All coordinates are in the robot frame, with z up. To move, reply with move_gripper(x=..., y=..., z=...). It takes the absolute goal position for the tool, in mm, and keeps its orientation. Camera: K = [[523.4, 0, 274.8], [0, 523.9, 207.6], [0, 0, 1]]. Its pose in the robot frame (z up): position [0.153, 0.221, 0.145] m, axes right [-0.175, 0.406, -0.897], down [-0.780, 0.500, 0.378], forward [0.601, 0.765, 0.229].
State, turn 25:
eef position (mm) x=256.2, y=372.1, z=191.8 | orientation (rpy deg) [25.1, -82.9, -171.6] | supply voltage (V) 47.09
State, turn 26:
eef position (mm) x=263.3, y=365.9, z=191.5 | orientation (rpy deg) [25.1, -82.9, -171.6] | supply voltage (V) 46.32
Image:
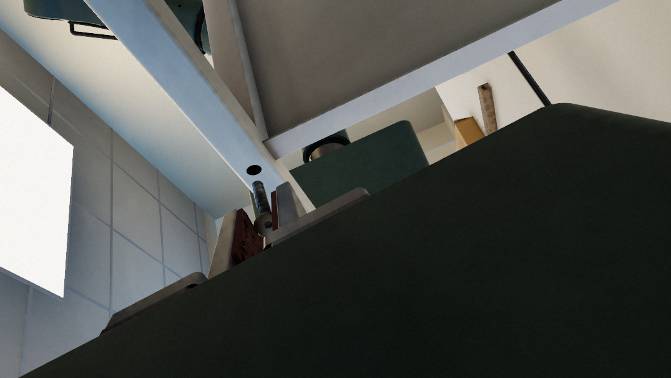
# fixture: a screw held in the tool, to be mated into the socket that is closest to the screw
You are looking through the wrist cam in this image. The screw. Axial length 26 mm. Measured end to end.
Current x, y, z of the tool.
x=263.3, y=365.9, z=191.5
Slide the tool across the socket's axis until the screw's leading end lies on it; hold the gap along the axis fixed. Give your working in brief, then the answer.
Now at x=263.3, y=365.9, z=191.5
Move by x=0.0, y=3.7, z=1.2
x: 263.3 + 0.0 = 263.3
y: 365.9 + 3.7 = 369.6
z: 191.5 + 1.2 = 192.7
Answer: move_gripper(x=263.3, y=369.6, z=192.7)
